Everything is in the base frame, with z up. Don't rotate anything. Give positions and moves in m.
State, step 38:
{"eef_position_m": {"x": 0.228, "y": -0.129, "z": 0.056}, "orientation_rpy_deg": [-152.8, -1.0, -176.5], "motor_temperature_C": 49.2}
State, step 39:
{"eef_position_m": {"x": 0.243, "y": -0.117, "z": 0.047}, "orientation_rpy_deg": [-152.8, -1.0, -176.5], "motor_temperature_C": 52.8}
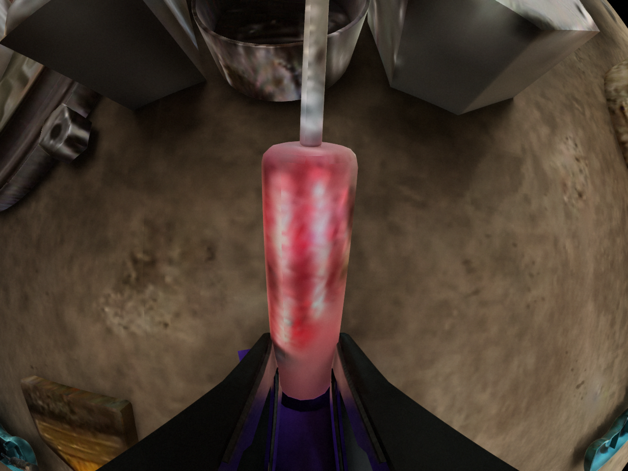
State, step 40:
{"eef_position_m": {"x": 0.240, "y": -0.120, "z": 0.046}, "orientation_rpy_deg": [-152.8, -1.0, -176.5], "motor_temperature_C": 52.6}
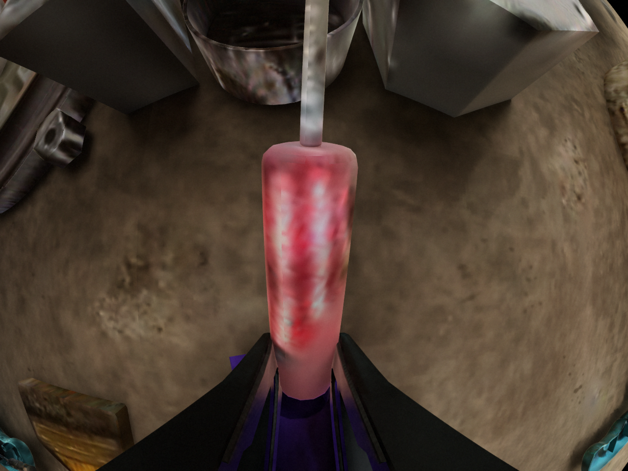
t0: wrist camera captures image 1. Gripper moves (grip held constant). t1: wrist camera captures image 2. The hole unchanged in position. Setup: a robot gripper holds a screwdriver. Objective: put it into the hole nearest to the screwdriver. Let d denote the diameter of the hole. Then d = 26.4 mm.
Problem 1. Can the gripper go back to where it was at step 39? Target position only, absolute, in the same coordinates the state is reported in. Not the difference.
{"x": 0.243, "y": -0.117, "z": 0.047}
